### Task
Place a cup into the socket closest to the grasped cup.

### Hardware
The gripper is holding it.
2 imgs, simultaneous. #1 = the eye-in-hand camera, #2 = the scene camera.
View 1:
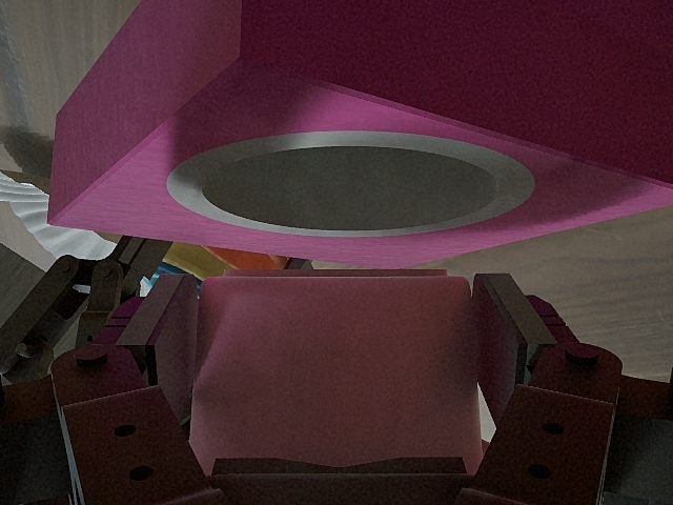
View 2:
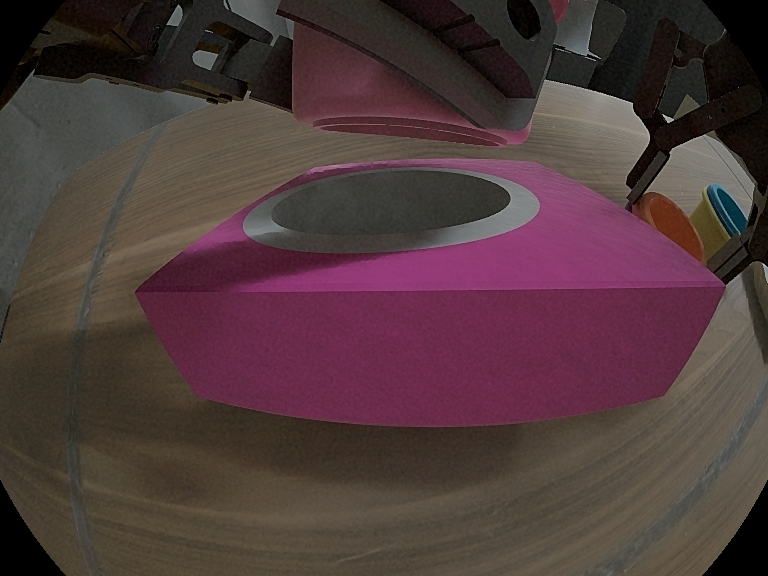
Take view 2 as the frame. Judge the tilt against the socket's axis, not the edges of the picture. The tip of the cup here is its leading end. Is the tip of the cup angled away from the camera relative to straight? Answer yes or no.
no

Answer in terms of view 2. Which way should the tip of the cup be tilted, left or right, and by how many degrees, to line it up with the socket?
Right, 8.7 degrees

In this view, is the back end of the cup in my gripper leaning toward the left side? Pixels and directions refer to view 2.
No

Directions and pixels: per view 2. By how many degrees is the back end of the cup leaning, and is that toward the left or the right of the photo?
8.7°, toward the right.

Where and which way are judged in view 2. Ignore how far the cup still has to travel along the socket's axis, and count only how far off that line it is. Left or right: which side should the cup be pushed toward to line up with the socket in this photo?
left
